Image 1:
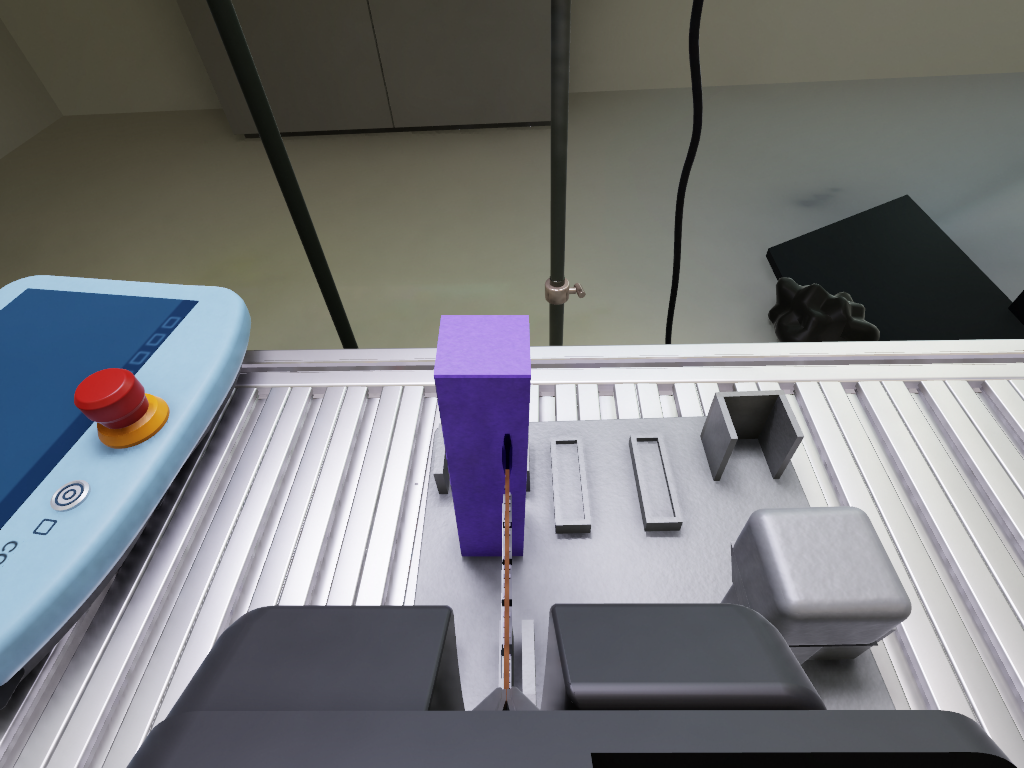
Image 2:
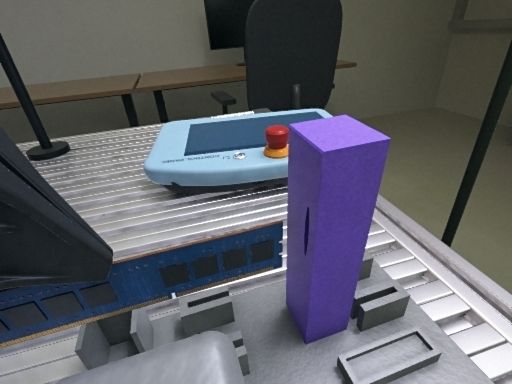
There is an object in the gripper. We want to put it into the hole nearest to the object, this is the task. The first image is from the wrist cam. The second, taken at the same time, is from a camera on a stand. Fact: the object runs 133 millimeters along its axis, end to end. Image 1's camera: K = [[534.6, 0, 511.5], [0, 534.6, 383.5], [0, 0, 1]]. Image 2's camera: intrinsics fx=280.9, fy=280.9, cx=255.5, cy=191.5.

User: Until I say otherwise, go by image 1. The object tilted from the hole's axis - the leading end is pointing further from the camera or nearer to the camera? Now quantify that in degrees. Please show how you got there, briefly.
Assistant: If it were straight, the object would be seen about 59° from end-on
It's seen about 59° from end-on
Its tail end leans 59 - 59 = 0°
Answer: 0 deg
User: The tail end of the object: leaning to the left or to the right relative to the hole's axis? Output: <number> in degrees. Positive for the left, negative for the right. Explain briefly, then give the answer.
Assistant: Leading end at [507, 491]
50 mm back along its center line: [507, 628]
If it were straight, that would be at [507, 628]
The difference has a component of 0.3 px to the left
At about 3.13 px/mm, that's 0.3 / 3.13 = 0.1 mm
Its tail end leans asin(0.1 / 50) = 0° that way
Answer: 0
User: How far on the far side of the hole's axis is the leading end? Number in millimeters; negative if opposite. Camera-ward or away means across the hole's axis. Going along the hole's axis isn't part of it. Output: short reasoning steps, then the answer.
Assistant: Image 1: leading end at [507, 491], hole at [507, 457]
Image 2: leading end at [282, 245], hole at [306, 232]
Let g be the gap along the axis, d the offset away from image 1's camera, and s the offset to the right in image 1
s ≈ 0.2 mm
In image 1 it looks 12.9 mm out along the axis: 0.83 g + 0.57 d = 12.9
In image 2 it looks 2.9 mm across the axis (down is positive): 0.7 d + 0.72 s = 2.9
Solving: g = 12.8 mm, d = 3.9 mm
Answer: 3.9
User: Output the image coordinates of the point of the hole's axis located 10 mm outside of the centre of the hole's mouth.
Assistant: [507, 479]
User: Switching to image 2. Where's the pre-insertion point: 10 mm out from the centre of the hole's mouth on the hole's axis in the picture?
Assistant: [287, 237]
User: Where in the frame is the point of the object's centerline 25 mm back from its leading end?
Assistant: [232, 258]
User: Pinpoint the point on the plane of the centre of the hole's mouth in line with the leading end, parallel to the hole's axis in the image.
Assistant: [306, 238]
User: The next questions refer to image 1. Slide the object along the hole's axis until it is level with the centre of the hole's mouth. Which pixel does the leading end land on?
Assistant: [507, 463]
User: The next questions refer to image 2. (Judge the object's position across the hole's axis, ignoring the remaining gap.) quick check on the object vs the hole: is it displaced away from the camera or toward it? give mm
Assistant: away from the camera, 2.8 mm
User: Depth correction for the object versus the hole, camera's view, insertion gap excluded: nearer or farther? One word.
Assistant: nearer
